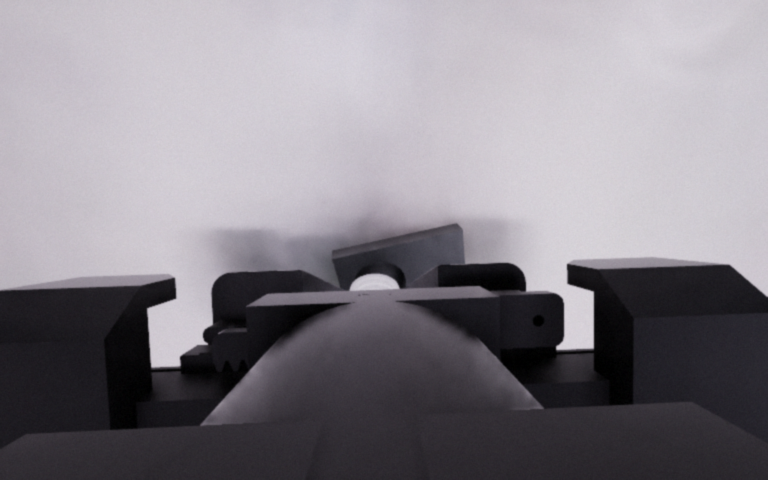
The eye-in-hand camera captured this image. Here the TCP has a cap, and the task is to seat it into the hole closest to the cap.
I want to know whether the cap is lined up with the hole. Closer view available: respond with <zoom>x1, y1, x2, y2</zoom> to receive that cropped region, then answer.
<zoom>310, 220, 430, 340</zoom>
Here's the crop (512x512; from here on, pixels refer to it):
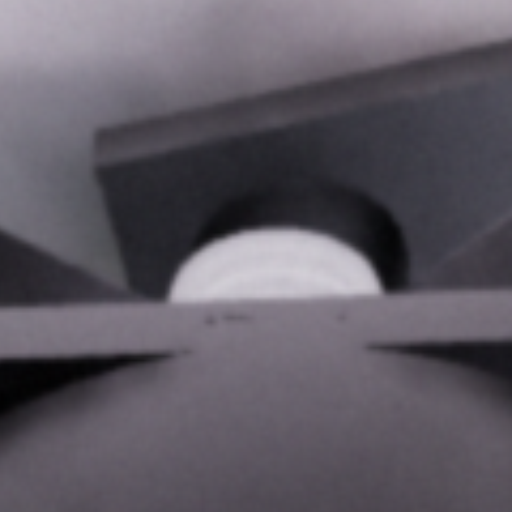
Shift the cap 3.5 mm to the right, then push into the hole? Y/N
No. Tilt the cap's back end 6 degrees to the right and 14 degrees toward the viewer, pivoting on its leading end. Then make that move, and push it straight in.
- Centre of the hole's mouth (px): [298, 277]
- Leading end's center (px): [276, 299]
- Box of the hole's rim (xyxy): [184, 178, 409, 369]
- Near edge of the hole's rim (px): [282, 180]
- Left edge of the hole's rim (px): [185, 296]
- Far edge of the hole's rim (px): [312, 367]
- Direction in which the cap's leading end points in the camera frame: [-0.04, -0.63, 0.77]
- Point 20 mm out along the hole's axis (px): [314, 366]
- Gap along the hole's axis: 4.7 mm
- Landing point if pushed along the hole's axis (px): [273, 280]
